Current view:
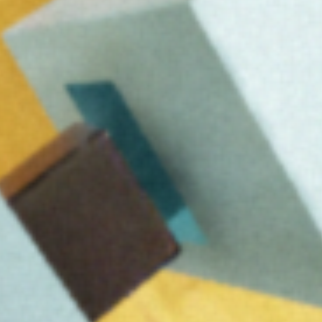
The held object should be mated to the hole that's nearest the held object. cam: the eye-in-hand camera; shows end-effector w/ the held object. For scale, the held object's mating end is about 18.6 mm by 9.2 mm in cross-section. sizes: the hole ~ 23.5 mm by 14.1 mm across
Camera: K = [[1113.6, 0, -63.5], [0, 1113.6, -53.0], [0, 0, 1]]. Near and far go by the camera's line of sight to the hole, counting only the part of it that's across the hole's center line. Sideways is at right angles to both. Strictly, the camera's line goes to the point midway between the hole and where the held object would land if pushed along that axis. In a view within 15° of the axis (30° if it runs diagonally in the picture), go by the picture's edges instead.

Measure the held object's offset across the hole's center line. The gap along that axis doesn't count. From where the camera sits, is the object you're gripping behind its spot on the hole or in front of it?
In front

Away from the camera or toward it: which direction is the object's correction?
Away from the camera.

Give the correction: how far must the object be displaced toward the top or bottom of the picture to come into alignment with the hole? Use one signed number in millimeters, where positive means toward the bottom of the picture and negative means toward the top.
-1.9 mm

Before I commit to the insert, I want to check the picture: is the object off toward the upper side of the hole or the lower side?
It's off toward the lower side in the picture.

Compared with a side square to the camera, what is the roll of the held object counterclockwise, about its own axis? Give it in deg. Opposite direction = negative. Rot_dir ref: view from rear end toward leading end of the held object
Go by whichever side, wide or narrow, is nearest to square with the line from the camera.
-19.7

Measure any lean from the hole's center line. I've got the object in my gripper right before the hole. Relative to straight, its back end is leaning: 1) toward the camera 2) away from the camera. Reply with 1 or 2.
2

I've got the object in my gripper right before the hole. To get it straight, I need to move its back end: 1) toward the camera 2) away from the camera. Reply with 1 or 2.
1
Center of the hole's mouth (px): [133, 161]
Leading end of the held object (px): [131, 182]
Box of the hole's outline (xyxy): [62, 80, 209, 246]
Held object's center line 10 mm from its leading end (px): [67, 232]
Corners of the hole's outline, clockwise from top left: [62, 84], [113, 80], [209, 246], [151, 234]
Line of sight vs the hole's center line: 67.2 degrees
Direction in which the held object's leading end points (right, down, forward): [0.81, -0.56, 0.18]
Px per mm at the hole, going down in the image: 8.1
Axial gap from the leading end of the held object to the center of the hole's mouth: 3.8 mm
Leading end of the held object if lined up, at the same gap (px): [111, 178]
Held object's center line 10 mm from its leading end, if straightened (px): [69, 230]
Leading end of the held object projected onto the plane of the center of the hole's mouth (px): [154, 165]
